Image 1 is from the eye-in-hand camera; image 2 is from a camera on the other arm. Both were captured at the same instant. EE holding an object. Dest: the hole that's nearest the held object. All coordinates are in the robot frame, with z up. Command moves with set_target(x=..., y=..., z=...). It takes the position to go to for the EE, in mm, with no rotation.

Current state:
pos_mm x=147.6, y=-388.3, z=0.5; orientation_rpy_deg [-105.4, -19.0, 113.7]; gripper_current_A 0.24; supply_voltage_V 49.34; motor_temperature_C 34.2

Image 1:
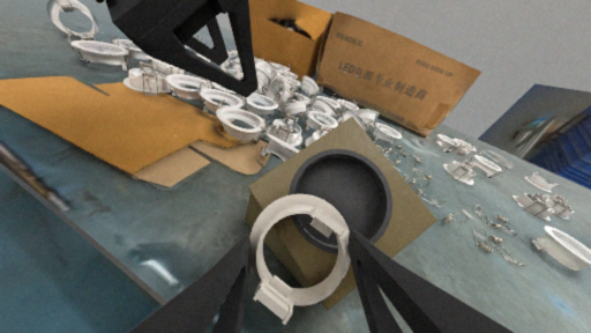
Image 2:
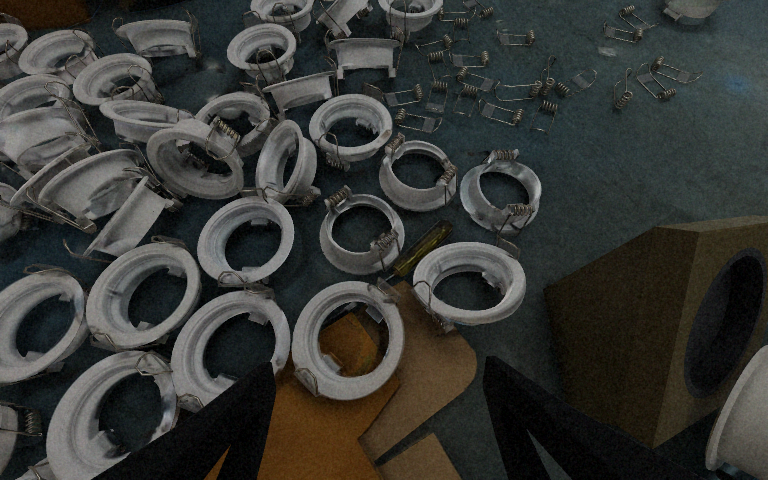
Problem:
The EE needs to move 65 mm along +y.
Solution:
set_target(x=147.6, y=-323.3, z=0.5)
